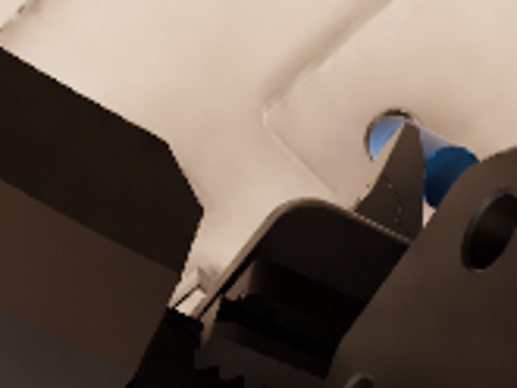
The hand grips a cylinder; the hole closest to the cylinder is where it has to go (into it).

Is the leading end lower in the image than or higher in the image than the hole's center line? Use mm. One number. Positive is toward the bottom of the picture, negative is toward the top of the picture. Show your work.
Leading end at (394, 141), hole at (393, 138)
Gap along the axis ≈ 1.4 mm
Pushed straight in, it lands at (392, 140)
Its miss has a component of 2.0 px toward the bottom of the picture
Scale that way ≈ 3.23 px/mm
Offset = 2.0 / 3.23 = 0.6 mm
Final answer: 0.6

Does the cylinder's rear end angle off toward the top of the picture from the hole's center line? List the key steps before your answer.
Leading end at (394, 141)
30 mm back along its center line: (425, 163)
If it were straight, that would be at (421, 172)
The difference has a component of 8.8 px toward the top of the picture
At about 3.71 px/mm, that's 8.8 / 3.71 = 2.4 mm
Its rear end leans asin(2.4 / 30) = 5° that way, so its leading end points toward the bottom of the picture
Final answer: Yes
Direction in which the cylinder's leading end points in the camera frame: [-0.24, -0.07, 0.97]
